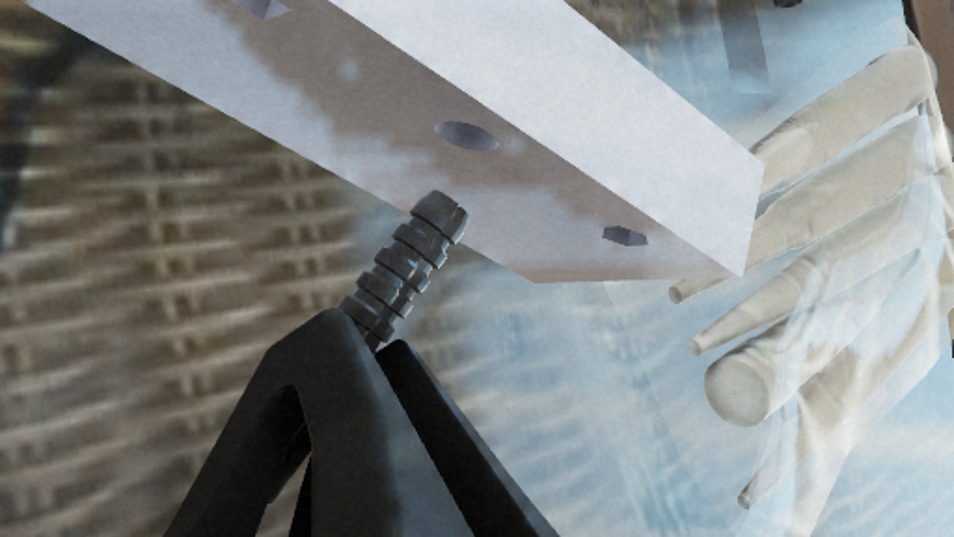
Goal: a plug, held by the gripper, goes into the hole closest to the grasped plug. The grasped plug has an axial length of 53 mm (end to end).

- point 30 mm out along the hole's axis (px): (414, 318)
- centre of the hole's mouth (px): (466, 136)
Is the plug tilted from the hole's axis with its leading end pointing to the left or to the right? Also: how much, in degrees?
right, 20°
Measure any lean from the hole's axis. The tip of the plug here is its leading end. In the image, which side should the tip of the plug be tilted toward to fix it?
Left
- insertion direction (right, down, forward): [0.25, -0.93, 0.27]
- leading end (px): (451, 201)
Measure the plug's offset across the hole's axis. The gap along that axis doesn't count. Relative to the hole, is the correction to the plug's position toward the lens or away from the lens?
Toward the lens
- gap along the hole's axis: 9.9 mm
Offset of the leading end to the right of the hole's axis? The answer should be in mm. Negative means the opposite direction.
+0.6
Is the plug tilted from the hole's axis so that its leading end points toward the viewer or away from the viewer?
toward
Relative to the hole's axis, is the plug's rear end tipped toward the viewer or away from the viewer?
away
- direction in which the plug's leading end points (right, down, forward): [0.58, -0.80, 0.14]
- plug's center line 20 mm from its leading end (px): (375, 305)
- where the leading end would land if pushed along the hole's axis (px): (468, 144)
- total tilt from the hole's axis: 21°
